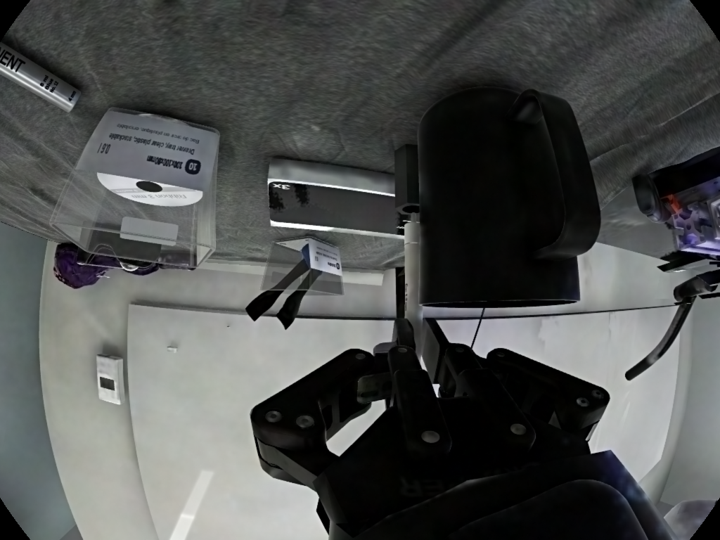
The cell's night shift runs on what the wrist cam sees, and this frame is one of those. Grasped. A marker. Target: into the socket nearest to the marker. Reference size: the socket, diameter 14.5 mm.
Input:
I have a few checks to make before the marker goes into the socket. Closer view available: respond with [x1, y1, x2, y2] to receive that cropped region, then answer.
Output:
[370, 190, 470, 290]
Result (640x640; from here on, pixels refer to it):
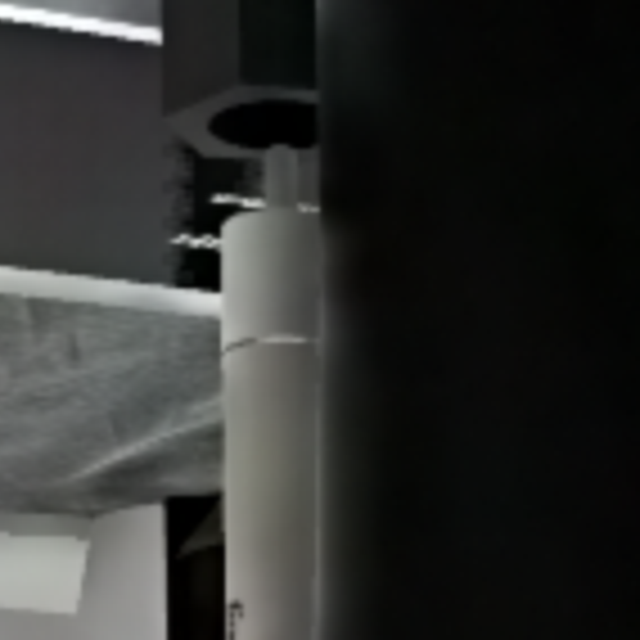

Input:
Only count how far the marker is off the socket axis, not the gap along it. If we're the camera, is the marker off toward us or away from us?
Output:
toward us

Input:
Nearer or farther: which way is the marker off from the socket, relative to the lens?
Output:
Nearer

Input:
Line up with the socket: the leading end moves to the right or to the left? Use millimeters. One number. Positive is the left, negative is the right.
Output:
0.2

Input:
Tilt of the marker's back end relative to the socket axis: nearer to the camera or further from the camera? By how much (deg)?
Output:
Nearer, 1°
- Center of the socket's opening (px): [278, 126]
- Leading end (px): [280, 144]
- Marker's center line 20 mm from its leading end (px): [283, 338]
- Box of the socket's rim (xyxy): [207, 99, 349, 150]
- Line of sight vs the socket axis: 69°
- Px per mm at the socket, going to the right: 9.8
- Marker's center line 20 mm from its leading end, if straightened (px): [282, 338]
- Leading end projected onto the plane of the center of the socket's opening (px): [279, 116]
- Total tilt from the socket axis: 1°
